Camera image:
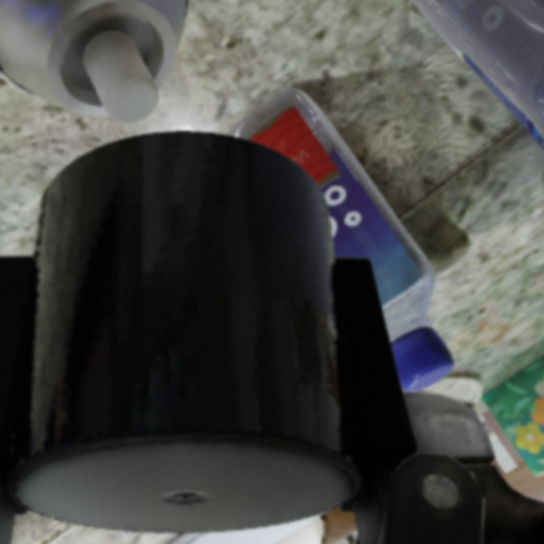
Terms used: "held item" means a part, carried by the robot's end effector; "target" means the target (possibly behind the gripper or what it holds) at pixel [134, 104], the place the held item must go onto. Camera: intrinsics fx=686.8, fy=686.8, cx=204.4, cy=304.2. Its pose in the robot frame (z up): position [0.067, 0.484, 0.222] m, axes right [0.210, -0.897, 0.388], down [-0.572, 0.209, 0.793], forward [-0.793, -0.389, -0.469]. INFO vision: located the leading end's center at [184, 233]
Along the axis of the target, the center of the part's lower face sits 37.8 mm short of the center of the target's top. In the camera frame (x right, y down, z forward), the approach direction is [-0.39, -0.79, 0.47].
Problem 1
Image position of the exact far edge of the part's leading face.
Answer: [216, 303]
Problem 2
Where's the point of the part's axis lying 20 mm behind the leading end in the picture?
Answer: [184, 331]
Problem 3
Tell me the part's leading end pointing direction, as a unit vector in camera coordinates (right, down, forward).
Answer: [-0.02, -0.86, 0.50]
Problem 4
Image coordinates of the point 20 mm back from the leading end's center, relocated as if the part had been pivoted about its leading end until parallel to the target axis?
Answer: [229, 322]
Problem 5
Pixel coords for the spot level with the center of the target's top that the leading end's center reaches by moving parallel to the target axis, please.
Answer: [116, 97]
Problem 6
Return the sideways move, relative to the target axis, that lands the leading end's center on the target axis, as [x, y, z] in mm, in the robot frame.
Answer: [-2.1, -4.4, 0.0]
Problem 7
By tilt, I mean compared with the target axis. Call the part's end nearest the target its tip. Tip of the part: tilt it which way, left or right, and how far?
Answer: 21° to the left
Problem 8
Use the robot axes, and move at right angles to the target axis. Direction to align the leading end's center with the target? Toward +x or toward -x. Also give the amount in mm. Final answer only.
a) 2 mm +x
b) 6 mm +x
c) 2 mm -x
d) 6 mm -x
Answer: c
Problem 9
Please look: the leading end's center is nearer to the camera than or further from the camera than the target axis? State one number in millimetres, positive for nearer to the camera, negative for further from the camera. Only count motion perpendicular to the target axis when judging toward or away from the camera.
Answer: 4
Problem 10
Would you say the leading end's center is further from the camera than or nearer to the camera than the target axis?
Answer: Nearer
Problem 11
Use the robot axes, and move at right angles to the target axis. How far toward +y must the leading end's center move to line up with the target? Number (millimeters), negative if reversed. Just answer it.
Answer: -4
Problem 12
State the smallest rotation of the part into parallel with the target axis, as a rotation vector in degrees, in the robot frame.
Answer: [21, 5, 0]
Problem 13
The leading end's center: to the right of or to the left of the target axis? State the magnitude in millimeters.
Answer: 3 mm left
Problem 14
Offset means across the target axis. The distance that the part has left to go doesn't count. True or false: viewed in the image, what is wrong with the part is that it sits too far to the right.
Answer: False
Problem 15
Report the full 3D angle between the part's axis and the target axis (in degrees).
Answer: 22
